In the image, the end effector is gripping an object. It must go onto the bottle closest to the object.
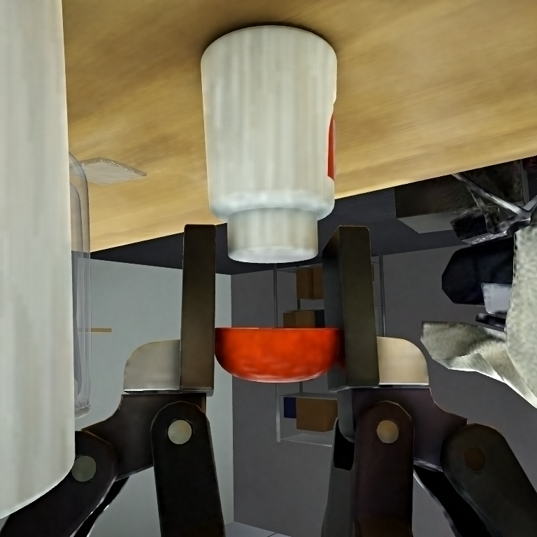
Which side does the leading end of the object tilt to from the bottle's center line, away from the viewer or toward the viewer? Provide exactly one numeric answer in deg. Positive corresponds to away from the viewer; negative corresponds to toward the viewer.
-2
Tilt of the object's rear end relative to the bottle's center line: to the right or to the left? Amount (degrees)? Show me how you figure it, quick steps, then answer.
Leading end at (276, 327)
10 mm back along its center line: (276, 371)
If it were straight, that would be at (277, 371)
The difference has a component of 1.1 px to the left
At about 4.31 px/mm, that's 1.1 / 4.31 = 0.3 mm
Its rear end leans asin(0.3 / 10) = 2° that way, so its leading end points to the right
Answer: 2° left
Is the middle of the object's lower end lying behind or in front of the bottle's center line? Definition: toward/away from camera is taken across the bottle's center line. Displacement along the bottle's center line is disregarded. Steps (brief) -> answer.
Leading end at (276, 327), bottle at (273, 257)
Gap along the axis ≈ 17.2 mm
Pushed straight on, it lands at (274, 255)
Its miss has a component of 1.8 px toward the viewer
Scale that way ≈ 0.65 px/mm
Offset = 1.8 / 0.65 = 2.8 mm
Answer: In front
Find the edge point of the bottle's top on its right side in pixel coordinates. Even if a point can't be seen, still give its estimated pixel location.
(318, 256)
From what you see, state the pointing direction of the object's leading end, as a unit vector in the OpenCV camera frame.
[0.00, -0.99, 0.10]
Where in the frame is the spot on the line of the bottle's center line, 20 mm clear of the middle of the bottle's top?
(275, 340)
